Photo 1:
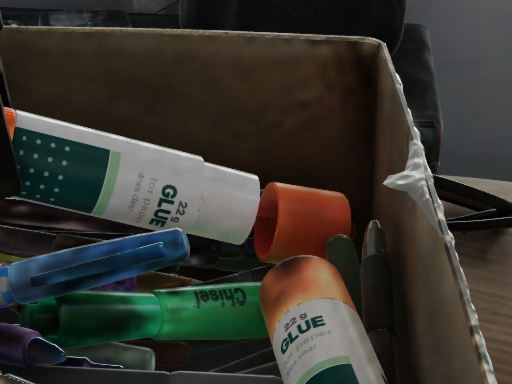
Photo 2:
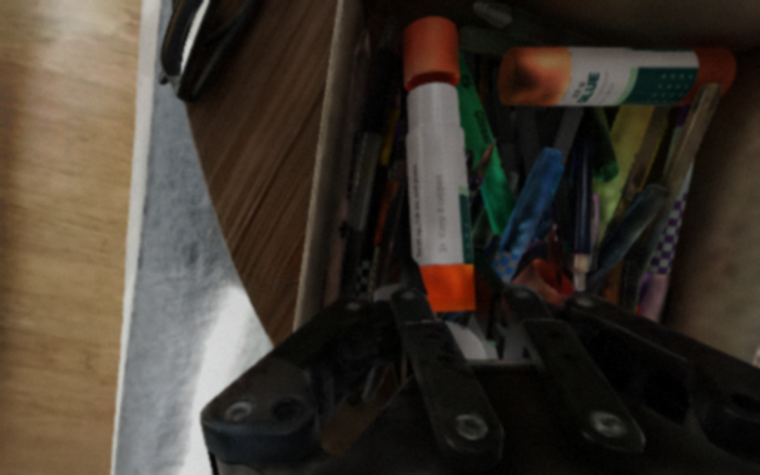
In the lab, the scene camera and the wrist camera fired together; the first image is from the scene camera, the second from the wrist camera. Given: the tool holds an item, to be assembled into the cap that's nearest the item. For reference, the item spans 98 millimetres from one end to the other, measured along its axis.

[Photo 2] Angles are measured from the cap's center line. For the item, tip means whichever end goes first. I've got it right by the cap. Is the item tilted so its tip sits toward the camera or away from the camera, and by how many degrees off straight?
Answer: Tip away from the camera, 6°

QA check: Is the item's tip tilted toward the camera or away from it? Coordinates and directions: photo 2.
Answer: The tip is tilted 6° away from the camera.

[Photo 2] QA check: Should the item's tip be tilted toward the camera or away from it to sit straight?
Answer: The tip should be tilted 6° toward the camera.

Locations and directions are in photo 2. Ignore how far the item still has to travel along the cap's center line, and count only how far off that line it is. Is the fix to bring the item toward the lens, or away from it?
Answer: Away from the lens, 3.1 mm.
